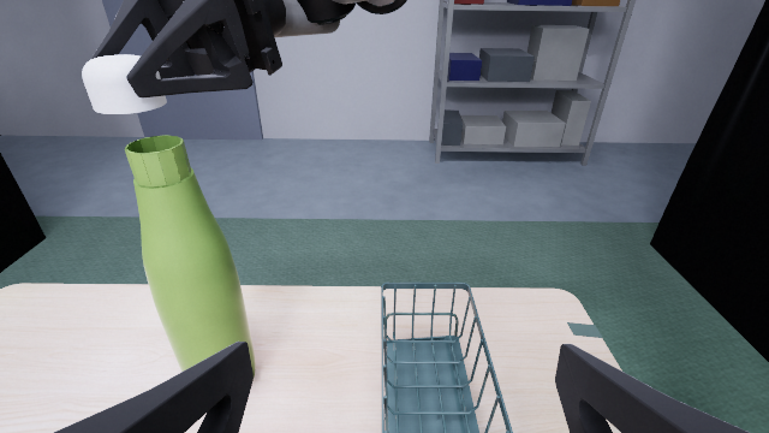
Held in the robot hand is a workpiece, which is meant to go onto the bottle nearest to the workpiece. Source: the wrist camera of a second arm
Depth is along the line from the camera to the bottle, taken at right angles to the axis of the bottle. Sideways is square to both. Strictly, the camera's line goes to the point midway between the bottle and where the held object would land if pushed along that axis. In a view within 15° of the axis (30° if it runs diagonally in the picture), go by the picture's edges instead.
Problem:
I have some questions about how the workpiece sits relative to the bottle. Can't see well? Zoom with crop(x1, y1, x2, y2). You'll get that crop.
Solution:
crop(70, 30, 230, 190)
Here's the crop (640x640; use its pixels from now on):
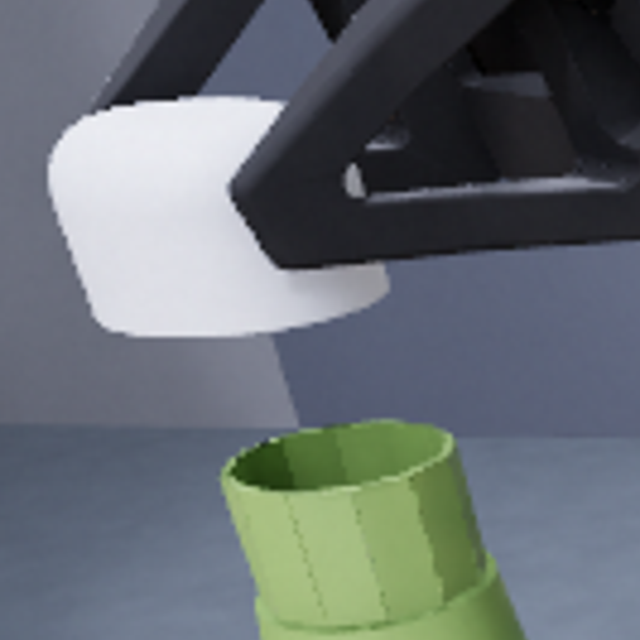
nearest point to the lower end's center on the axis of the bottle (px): x=294, y=303
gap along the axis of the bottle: 27 mm
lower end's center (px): x=247, y=300
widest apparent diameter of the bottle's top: 236 px
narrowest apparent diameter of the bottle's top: 66 px
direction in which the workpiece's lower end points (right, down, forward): [-0.01, 0.86, 0.51]
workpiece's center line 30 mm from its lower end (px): x=188, y=113
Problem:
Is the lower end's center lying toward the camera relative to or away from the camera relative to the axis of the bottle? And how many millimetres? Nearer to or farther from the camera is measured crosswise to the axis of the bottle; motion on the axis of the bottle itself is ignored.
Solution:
Can't tell exactly from this view: somewhere between 3 mm toward and 9 mm away. I'd look again from closer, or from another side.
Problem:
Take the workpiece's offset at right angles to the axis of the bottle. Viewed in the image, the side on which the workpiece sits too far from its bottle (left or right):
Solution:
Left
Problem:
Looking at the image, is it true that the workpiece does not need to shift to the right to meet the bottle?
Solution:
No
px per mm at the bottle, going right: 6.3
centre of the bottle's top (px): x=340, y=456
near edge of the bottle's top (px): x=352, y=490
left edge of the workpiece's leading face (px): x=96, y=318
